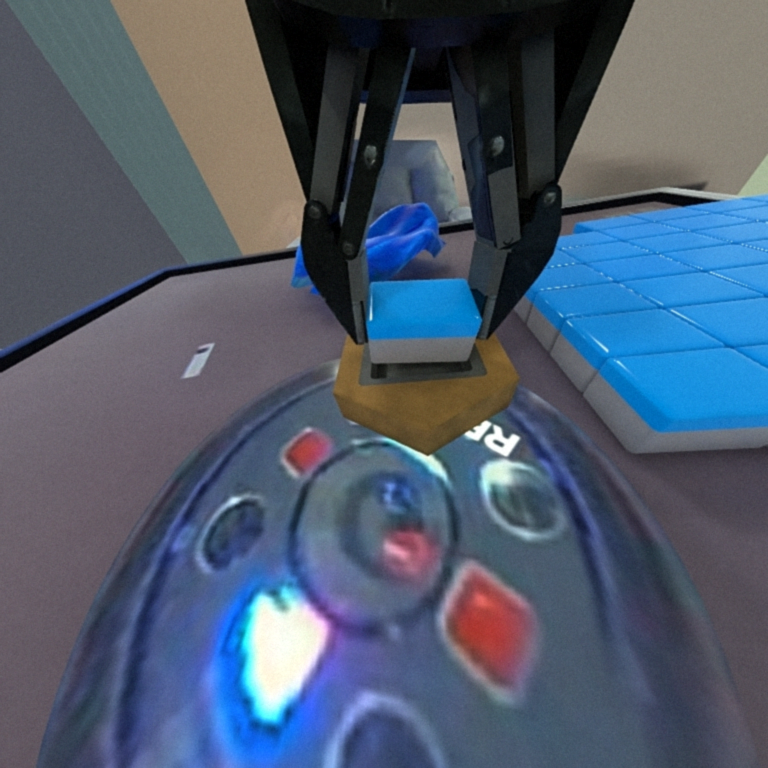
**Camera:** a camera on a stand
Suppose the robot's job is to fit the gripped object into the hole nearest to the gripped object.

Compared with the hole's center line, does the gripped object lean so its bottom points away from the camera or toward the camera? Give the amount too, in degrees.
away, 8°
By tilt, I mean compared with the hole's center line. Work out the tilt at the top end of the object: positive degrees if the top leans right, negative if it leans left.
+6°
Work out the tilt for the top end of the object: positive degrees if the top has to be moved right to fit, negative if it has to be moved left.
-6°
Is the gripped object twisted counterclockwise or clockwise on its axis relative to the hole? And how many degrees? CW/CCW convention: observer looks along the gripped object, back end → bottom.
0°
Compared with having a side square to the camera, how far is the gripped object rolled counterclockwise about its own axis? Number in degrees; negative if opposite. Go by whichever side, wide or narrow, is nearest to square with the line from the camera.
+8
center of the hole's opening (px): (417,352)
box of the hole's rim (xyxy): [370, 328, 473, 379]
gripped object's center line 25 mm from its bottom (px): (420,301)
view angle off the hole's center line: 52°
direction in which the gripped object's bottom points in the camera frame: [0.05, 0.60, 0.80]
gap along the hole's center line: 8.6 mm
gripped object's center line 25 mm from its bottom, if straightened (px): (414,298)
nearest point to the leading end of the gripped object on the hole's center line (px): (417,340)
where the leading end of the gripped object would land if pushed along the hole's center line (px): (417,352)
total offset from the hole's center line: 0.2 mm
